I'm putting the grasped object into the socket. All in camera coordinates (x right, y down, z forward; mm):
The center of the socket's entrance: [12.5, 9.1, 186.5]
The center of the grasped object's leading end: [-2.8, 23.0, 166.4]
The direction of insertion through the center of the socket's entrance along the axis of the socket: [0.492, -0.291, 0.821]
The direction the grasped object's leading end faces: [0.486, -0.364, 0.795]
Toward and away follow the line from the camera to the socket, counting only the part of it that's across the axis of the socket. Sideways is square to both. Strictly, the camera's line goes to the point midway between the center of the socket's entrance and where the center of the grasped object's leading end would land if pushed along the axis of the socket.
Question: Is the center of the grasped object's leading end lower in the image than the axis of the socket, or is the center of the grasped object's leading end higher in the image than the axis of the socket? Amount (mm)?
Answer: 3 mm lower

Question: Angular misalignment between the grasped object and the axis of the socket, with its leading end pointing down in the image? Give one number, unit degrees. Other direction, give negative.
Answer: -3

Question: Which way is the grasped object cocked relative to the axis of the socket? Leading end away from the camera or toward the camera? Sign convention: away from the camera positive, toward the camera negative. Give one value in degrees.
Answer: -3

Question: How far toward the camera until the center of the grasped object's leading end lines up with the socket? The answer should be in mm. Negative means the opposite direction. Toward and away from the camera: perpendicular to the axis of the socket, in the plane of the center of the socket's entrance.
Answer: +6
